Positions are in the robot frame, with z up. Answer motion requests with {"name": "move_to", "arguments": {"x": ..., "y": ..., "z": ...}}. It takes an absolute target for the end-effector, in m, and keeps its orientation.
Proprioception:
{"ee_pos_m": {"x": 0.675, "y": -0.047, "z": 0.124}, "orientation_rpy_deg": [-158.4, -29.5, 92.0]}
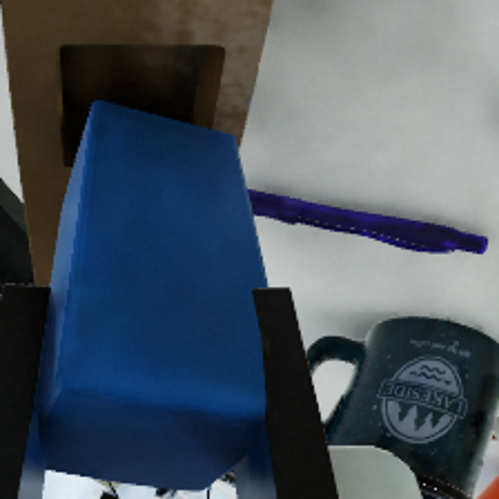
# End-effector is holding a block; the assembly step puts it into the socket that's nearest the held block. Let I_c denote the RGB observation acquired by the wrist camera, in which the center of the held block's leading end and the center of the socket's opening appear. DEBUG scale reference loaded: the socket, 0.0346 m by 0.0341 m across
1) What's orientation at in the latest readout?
[-158.4, -29.5, 92.0]
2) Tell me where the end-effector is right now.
{"x": 0.675, "y": -0.047, "z": 0.124}
